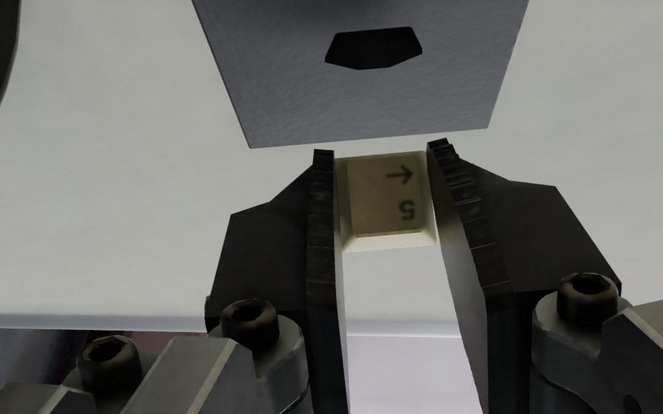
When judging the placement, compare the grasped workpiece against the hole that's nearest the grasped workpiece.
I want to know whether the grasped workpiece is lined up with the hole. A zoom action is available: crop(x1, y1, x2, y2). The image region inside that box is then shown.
crop(180, 0, 540, 360)
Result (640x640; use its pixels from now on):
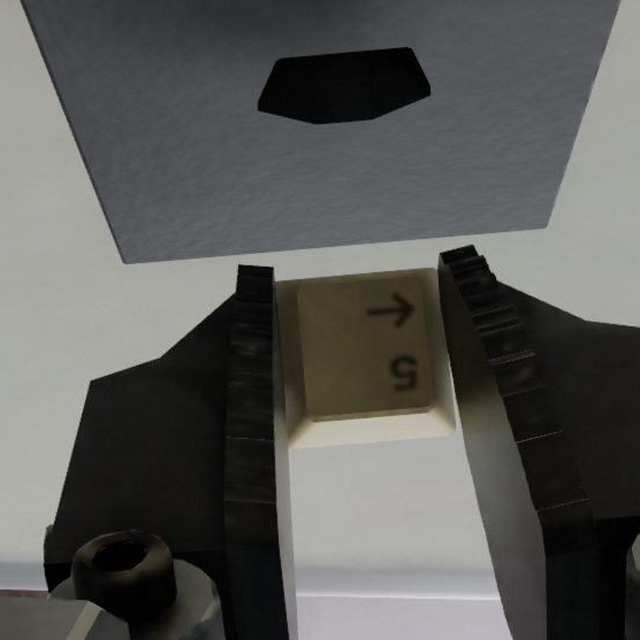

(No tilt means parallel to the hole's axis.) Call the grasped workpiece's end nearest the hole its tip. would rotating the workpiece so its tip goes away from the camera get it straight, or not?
yes
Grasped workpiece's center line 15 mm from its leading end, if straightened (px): (367, 413)
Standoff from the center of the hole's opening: 21 mm
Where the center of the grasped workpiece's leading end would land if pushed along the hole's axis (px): (336, 86)
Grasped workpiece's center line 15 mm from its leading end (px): (368, 416)
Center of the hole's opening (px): (344, 89)

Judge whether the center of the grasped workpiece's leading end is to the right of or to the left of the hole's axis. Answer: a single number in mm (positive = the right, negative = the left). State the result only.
-1

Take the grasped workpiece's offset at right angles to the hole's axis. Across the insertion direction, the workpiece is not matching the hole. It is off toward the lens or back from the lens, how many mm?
Toward the lens, 1 mm.

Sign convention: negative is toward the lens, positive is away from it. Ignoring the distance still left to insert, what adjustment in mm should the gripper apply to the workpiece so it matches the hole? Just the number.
1
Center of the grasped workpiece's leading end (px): (353, 269)
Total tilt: 3.3°
